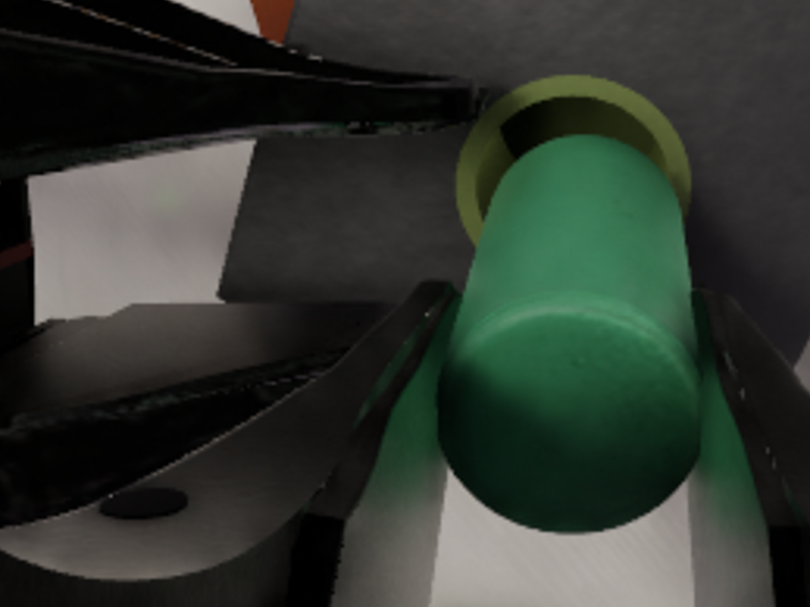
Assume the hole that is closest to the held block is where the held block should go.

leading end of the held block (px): [584, 225]
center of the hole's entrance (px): [572, 189]
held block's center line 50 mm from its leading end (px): [573, 375]
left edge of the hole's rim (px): [474, 182]
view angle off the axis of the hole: 23°
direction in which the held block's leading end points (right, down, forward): [0.00, -0.38, 0.92]
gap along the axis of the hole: 5 mm
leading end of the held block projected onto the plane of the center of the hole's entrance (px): [585, 212]
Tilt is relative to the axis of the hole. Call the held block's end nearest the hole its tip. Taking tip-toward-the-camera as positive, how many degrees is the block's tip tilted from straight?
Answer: -4 degrees
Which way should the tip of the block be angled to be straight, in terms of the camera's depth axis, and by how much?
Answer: Toward the camera, 4°
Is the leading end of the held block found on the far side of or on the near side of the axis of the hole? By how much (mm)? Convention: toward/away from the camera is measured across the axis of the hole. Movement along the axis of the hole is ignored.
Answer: far side, 4 mm
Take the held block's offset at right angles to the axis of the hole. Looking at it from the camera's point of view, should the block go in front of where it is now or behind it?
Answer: front
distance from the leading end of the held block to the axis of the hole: 4 mm
